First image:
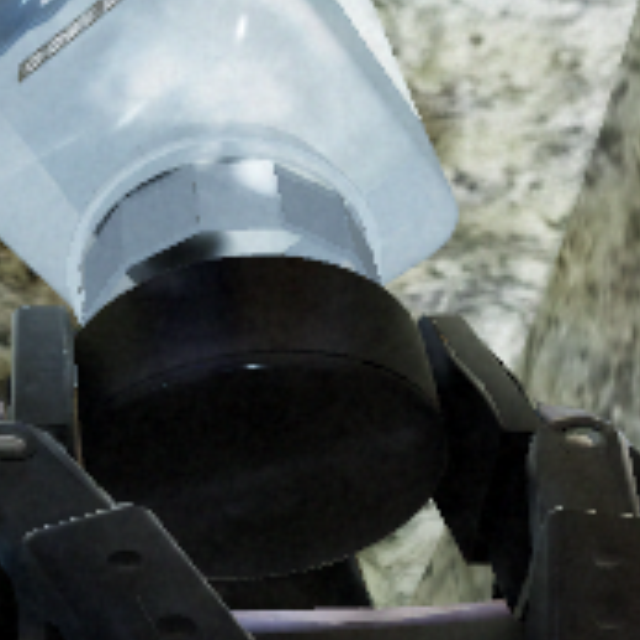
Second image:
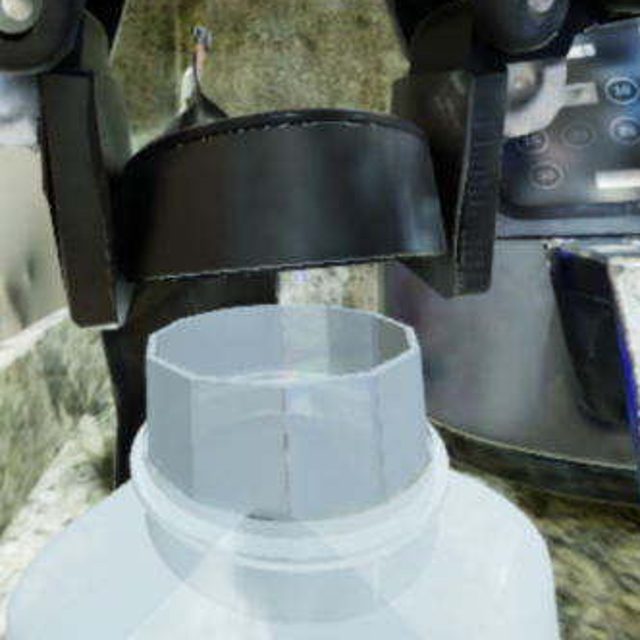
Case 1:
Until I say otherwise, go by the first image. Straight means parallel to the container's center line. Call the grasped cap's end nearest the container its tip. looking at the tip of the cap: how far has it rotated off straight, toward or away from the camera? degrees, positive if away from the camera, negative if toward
-8°
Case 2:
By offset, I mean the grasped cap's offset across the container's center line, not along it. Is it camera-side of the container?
Yes.
